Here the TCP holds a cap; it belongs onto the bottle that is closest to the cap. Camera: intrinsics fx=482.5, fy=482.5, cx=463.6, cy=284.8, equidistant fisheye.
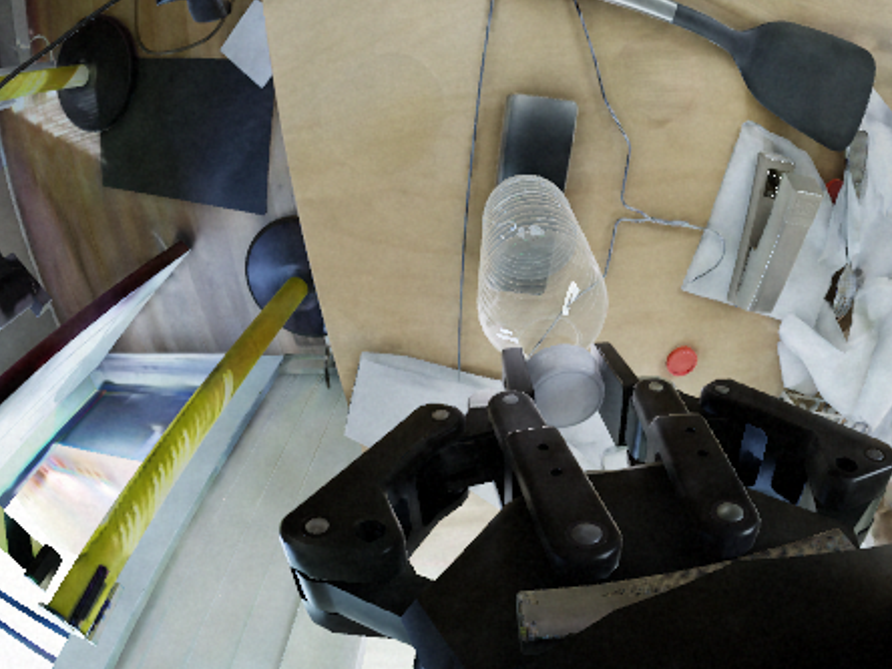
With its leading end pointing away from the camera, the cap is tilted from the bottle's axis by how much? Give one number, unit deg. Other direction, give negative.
-2.0
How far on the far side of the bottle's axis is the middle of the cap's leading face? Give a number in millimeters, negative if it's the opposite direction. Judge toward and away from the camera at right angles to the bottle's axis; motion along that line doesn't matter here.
-7.1
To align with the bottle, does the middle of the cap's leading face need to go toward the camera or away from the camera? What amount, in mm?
away, 7.1 mm
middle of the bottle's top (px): (549, 346)
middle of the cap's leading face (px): (559, 378)
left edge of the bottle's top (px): (515, 352)
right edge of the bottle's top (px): (583, 340)
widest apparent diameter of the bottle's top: 67 px
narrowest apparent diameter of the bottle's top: 56 px
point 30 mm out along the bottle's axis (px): (556, 391)
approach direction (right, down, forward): [0.06, -0.43, 0.90]
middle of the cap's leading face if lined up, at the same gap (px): (557, 394)
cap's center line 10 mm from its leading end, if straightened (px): (562, 396)
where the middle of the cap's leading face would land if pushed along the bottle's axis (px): (550, 330)
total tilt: 4.5°
